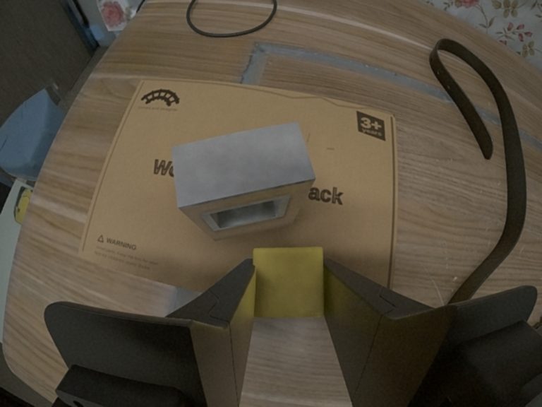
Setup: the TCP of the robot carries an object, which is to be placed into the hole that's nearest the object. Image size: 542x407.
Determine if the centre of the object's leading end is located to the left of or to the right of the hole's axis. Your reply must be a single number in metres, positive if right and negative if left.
0.0133

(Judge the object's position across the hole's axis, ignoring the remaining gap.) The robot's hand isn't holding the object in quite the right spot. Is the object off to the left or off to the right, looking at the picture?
It's off to the right.

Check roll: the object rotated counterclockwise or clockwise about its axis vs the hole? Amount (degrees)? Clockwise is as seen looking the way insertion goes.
counterclockwise, 8°

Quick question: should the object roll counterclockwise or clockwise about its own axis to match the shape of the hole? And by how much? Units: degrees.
clockwise, 8°

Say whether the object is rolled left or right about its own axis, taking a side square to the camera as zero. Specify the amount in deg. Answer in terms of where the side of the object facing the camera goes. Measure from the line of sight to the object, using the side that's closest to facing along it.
left, 2°

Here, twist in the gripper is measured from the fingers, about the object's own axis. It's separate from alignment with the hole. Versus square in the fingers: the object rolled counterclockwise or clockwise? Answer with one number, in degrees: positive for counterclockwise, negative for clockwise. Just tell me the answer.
8

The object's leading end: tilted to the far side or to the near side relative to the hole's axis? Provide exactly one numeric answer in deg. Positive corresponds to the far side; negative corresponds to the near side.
1

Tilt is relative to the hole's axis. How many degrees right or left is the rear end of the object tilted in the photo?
13° left.

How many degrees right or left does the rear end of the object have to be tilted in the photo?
13° right.
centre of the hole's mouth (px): (247, 215)
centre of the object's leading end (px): (288, 251)
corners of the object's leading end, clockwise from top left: (252, 247), (322, 246), (317, 253), (261, 254)
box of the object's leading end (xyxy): [252, 246, 322, 254]
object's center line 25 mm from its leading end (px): (289, 312)
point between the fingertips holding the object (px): (282, 271)
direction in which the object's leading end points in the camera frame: [0.00, -0.96, 0.28]
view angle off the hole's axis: 76°
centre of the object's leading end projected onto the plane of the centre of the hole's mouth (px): (278, 208)
